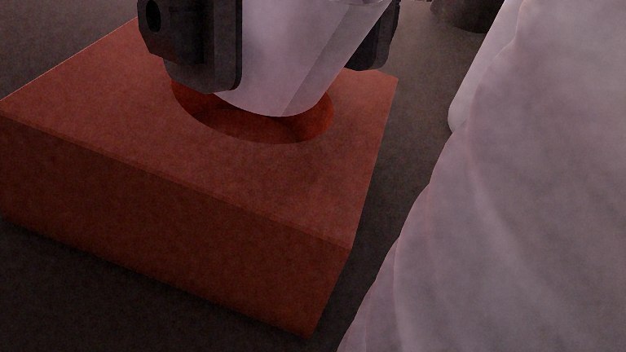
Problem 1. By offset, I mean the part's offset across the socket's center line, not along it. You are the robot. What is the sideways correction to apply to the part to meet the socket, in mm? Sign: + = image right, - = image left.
+1.9 mm

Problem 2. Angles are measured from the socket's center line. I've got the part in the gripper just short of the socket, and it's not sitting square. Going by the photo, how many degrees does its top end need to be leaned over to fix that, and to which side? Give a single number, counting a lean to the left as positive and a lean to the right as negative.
9.6°

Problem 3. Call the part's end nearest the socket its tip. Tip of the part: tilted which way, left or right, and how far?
9.6° to the left

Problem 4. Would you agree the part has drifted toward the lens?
No

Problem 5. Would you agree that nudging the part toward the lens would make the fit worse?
No

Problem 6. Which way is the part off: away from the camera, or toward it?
away

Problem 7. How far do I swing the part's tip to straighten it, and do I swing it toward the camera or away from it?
9.0°, toward the camera

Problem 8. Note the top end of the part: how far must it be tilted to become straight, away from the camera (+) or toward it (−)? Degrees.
9.0°
